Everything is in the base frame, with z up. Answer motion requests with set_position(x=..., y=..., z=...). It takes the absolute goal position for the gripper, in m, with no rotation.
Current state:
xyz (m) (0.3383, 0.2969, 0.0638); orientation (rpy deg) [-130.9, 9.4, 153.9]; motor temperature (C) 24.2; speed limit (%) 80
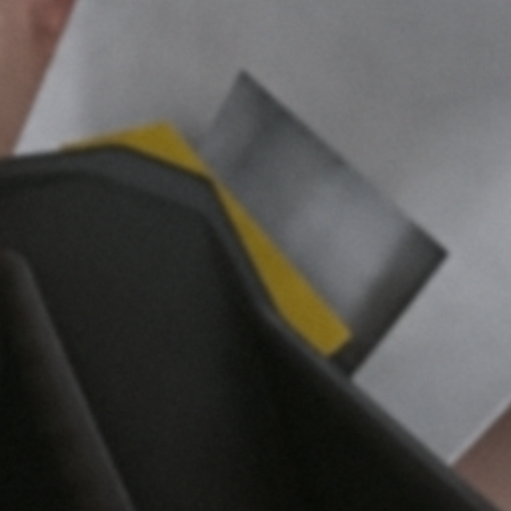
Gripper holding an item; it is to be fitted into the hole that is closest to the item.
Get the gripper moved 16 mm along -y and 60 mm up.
set_position(x=0.3383, y=0.2809, z=0.1238)
